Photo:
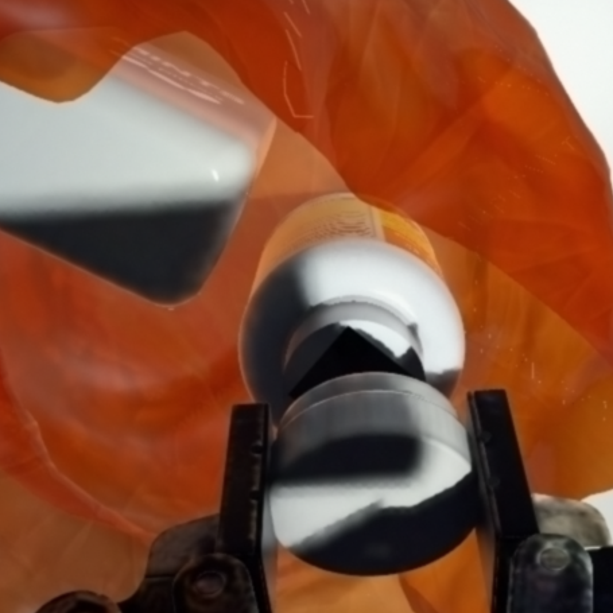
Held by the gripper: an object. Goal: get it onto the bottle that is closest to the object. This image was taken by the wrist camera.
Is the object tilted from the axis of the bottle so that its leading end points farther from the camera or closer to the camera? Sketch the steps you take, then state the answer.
If it were straight, the object would be seen about 25° from end-on
It's seen about 46° from end-on
Its tail end leans 46 - 25 = 21° farther from the camera, so its leading end points closer to the camera
So: Closer
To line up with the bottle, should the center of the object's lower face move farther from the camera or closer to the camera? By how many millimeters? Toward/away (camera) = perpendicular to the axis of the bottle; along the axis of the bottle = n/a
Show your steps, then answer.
Leading end at [370, 442], bottle at [354, 388]
Gap along the axis ≈ 28.0 mm
Pushed straight on, it lands at [365, 389]
Its miss has a component of 1.1 px farther from the camera
Scale that way ≈ 4.21 px/mm
Offset = 1.1 / 4.21 = 0.3 mm
So: 0.3 mm closer
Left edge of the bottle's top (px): [281, 394]
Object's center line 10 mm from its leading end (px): [372, 481]
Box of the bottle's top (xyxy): [282, 319, 426, 454]
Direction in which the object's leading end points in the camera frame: [-0.05, -0.62, 0.78]
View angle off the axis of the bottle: 22°
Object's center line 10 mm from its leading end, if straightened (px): [372, 465]
